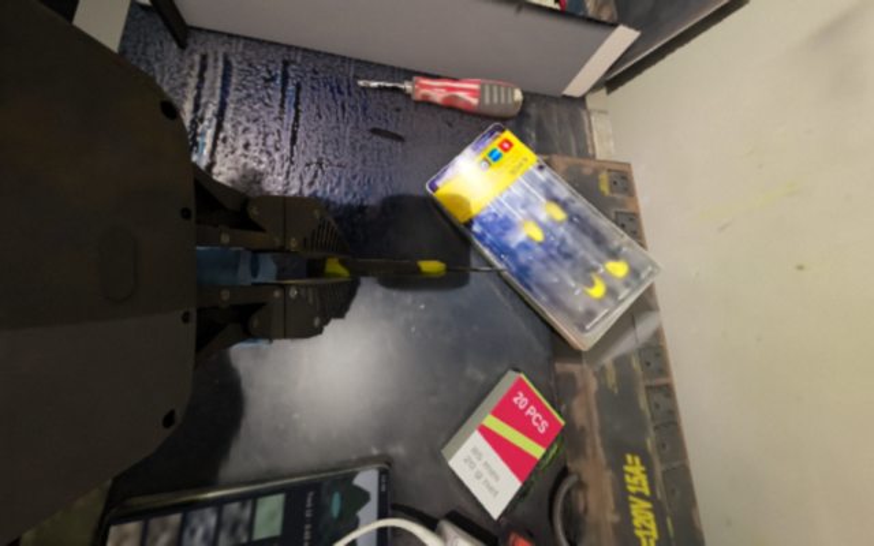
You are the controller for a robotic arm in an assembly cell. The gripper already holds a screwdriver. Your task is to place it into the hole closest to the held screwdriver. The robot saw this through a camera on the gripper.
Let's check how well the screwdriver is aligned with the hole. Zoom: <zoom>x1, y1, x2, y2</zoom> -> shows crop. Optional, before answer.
<zoom>220, 170, 400, 350</zoom>
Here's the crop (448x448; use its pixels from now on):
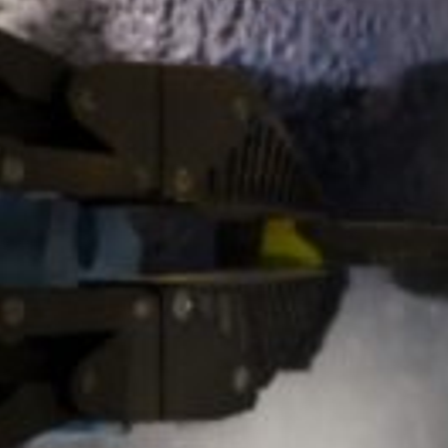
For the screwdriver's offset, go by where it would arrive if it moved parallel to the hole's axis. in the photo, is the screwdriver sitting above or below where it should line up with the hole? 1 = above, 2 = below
2
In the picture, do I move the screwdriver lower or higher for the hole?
Move it higher in the picture.
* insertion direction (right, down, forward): [-0.97, 0.00, -0.25]
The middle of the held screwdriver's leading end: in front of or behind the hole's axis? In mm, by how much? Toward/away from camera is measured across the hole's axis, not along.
Can't tell exactly from this view: probably between 3.0 mm in front and 8.0 mm behind. I'd look again from closer, or from another side.
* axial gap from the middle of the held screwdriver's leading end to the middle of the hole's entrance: 32.2 mm
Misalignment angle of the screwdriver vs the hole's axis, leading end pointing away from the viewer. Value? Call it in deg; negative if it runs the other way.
6.6
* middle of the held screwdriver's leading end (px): (221, 244)
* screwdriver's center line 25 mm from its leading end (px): (315, 245)
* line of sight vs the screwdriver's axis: 74.2°
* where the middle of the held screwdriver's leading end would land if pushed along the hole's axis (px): (91, 243)
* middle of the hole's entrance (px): (86, 236)
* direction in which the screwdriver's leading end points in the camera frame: [-0.99, -0.01, -0.14]
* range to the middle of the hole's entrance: 22.3 cm
